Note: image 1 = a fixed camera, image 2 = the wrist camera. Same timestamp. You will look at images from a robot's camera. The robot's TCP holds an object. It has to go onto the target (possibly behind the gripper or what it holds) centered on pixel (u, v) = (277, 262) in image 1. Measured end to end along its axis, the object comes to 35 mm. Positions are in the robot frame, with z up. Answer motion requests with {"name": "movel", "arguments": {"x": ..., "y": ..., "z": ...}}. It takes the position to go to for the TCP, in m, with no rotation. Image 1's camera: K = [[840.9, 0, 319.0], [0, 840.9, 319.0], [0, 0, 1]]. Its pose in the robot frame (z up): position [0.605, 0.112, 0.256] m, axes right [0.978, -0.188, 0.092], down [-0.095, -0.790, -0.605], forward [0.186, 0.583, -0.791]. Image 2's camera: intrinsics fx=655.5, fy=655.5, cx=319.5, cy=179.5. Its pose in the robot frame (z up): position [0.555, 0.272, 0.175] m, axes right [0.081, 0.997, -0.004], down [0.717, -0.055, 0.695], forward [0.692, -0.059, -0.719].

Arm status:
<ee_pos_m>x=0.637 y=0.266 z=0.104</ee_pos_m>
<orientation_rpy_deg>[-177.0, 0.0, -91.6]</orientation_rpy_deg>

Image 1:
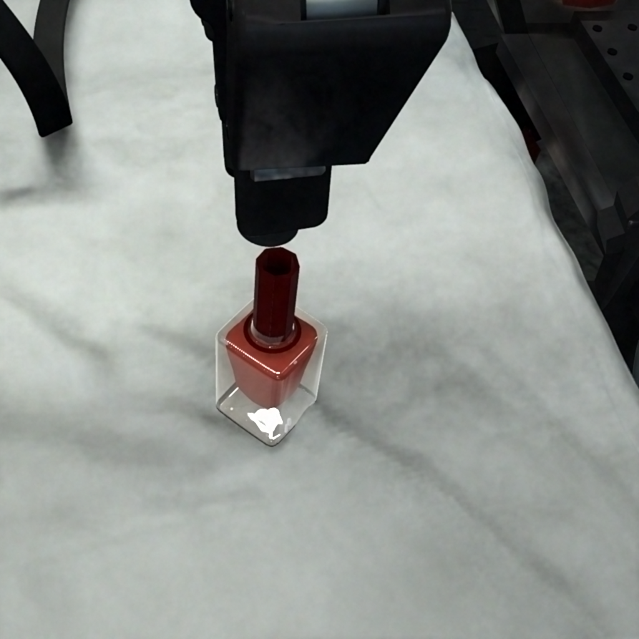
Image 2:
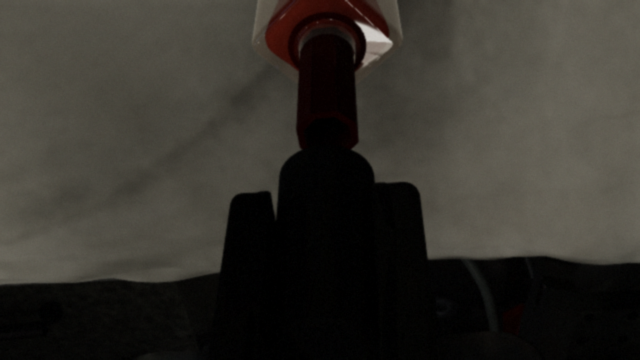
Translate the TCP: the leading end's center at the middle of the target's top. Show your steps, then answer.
Now at x=0.637 y=0.266 z=0.104
Move by x=0.004 y=0.000 z=-0.016
x: 0.637 + 0.004 = 0.641
y: 0.266 + 0.000 = 0.266
z: 0.104 - 0.016 = 0.088
Answer: {"name": "movel", "arguments": {"x": 0.641, "y": 0.266, "z": 0.088}}
